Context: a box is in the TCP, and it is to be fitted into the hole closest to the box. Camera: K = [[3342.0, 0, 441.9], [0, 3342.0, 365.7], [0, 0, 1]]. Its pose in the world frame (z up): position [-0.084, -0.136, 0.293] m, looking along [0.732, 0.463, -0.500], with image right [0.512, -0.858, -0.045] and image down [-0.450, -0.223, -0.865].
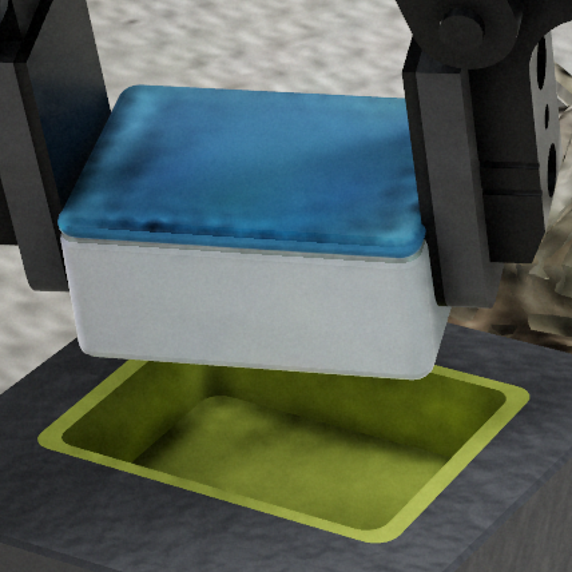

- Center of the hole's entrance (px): (285, 417)
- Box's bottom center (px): (281, 296)
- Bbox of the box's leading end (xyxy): [67, 213, 486, 385]
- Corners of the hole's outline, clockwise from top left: (46, 439), (206, 314), (522, 396), (374, 534)
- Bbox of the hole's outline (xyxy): [46, 314, 522, 534]
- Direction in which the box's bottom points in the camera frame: [0.08, 0.81, 0.58]
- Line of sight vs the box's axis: 56 deg

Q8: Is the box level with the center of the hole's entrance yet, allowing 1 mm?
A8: No
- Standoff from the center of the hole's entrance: 15 mm
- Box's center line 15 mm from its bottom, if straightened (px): (272, 187)
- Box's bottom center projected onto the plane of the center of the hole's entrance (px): (289, 403)

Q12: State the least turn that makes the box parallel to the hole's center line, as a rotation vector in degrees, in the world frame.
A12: [-1, 6, 0]

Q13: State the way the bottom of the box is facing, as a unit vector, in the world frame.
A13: [0.10, 0.02, -0.99]

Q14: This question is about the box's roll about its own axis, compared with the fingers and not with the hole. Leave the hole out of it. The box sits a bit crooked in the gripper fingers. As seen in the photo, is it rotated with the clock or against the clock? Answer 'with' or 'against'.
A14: with

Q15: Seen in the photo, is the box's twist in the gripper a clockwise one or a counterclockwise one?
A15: It's a clockwise twist.

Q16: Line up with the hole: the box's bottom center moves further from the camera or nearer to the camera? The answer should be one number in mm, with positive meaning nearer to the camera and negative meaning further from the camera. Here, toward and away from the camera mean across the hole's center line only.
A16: 3

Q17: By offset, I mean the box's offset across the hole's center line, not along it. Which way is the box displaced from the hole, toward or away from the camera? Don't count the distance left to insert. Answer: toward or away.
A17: away

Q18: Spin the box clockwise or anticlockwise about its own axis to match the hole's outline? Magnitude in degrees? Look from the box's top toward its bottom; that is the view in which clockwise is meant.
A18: Clockwise, 17 deg

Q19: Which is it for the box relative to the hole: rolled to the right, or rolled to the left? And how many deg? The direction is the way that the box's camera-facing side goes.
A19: Right, 17 deg

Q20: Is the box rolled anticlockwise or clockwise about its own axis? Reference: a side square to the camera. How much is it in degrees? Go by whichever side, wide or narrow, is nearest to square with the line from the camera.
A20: Clockwise, 19 deg

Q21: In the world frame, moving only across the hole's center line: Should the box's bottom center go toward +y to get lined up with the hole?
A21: No

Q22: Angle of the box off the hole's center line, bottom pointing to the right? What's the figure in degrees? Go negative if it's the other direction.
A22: 2

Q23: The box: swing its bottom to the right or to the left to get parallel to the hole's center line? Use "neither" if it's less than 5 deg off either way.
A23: neither

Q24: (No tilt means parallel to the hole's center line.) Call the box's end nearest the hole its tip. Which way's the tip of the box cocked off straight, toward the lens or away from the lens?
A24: Away
